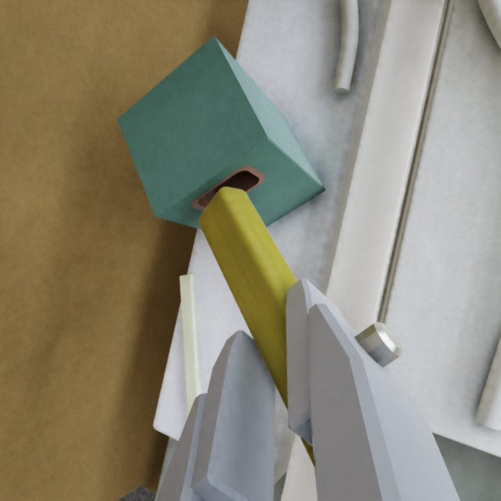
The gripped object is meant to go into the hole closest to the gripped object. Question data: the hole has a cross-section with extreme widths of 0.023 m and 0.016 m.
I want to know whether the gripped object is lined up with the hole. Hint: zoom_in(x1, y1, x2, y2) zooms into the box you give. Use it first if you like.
zoom_in(90, 150, 390, 450)
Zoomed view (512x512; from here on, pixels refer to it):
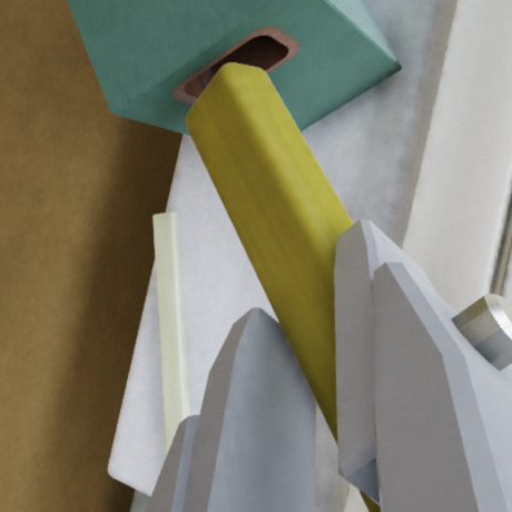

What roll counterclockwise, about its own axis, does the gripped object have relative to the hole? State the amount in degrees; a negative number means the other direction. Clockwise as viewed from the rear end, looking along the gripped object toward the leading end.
19

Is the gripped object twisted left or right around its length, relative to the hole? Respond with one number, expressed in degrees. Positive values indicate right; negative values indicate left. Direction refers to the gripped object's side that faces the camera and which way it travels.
-19

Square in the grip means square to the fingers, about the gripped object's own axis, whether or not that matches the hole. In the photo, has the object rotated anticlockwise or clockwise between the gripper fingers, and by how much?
It has rotated 13° anticlockwise between the fingers.

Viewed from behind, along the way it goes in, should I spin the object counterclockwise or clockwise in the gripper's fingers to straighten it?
clockwise

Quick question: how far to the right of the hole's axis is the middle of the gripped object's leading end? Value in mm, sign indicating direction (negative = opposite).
-4.9

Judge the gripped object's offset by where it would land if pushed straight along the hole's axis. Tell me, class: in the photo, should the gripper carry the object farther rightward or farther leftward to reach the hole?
It should carry it farther rightward.

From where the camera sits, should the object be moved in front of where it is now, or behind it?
behind

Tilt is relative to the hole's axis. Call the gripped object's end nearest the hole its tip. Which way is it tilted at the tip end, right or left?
left

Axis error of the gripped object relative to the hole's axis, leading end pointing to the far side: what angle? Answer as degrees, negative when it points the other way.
11

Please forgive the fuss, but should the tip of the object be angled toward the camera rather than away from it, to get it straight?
Yes
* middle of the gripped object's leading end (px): (221,91)
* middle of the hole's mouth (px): (237,70)
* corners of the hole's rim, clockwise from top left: (177,90), (262,31), (294,51), (215,104)
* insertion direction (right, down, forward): [-0.40, -0.87, 0.30]
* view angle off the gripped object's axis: 54°
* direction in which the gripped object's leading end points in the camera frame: [-0.41, -0.78, 0.48]
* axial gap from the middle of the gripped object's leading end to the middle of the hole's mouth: 6.0 mm
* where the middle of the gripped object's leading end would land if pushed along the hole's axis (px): (210,67)
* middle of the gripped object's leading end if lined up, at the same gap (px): (247,93)
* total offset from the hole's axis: 8.2 mm
